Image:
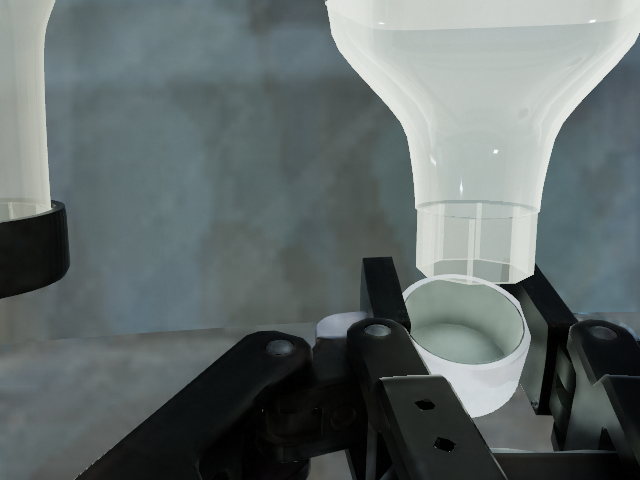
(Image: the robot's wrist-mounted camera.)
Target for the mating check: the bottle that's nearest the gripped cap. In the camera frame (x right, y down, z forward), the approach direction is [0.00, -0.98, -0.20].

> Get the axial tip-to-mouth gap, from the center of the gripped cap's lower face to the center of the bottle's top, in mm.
11.3

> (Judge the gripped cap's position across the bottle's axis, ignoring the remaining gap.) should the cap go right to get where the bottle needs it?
yes

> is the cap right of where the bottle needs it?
no

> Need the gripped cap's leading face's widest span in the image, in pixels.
139

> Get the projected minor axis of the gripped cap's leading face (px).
94

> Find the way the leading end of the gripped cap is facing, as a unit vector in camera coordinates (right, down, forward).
[0.01, -0.79, -0.62]

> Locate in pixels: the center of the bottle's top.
(473, 270)

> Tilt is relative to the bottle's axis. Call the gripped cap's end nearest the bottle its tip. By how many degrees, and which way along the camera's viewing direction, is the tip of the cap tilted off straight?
26° toward the camera

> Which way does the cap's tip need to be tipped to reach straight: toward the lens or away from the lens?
Away from the lens, by 26°.

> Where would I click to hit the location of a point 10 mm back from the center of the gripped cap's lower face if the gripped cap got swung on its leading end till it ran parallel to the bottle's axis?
(460, 360)

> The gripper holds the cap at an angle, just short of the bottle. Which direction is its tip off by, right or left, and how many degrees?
Right, 6 degrees

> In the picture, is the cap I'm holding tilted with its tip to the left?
No

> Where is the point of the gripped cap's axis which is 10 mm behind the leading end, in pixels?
(456, 349)

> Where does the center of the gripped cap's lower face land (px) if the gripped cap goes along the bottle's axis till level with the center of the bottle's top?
(464, 269)

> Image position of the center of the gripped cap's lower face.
(462, 318)
